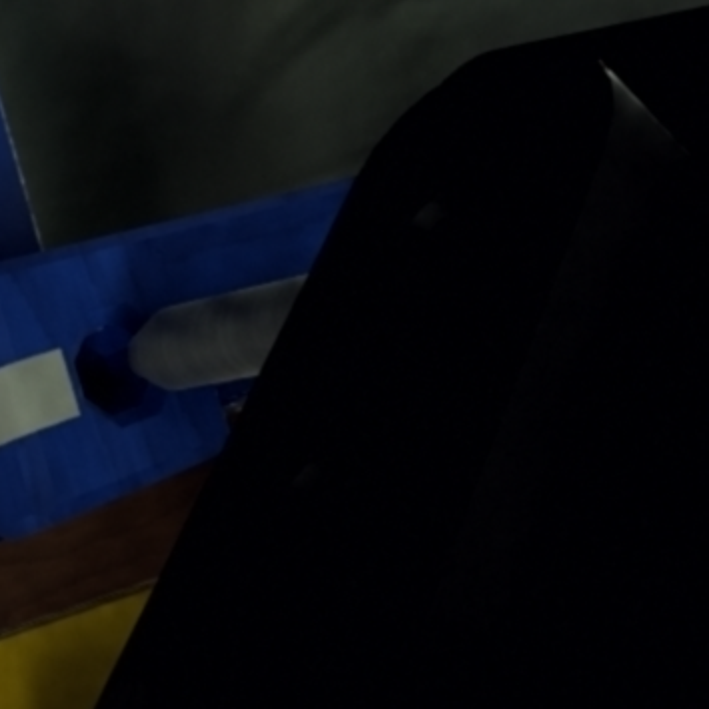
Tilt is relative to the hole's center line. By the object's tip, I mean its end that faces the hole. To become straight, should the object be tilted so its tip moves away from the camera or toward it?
It should be tilted so its tip moves toward the camera.

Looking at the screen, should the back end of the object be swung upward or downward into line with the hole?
upward
